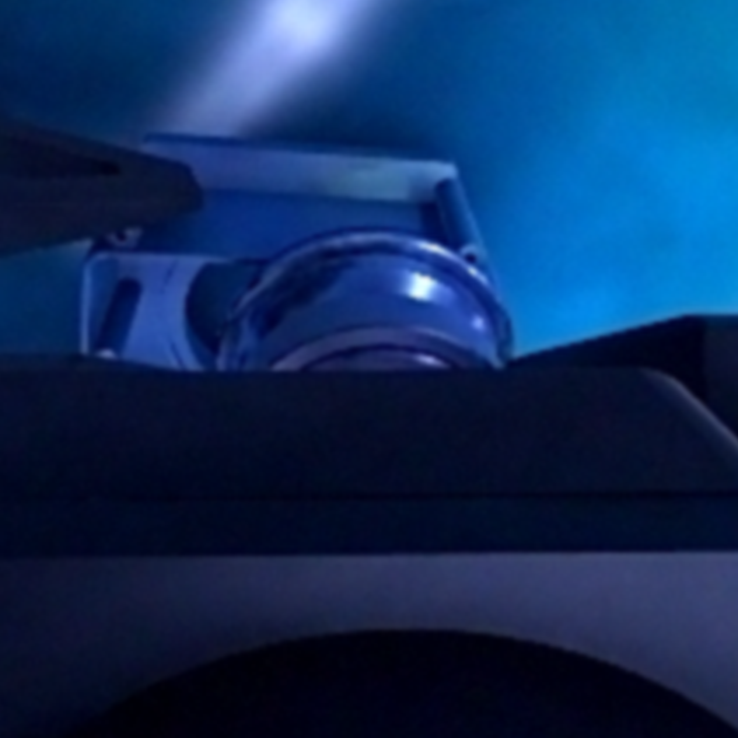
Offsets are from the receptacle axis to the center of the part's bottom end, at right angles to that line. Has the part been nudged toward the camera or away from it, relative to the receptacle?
Toward it

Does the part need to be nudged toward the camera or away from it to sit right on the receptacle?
Away from it

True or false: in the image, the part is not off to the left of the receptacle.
True

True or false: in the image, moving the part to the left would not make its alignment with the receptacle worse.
True

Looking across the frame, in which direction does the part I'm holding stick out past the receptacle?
To the right.
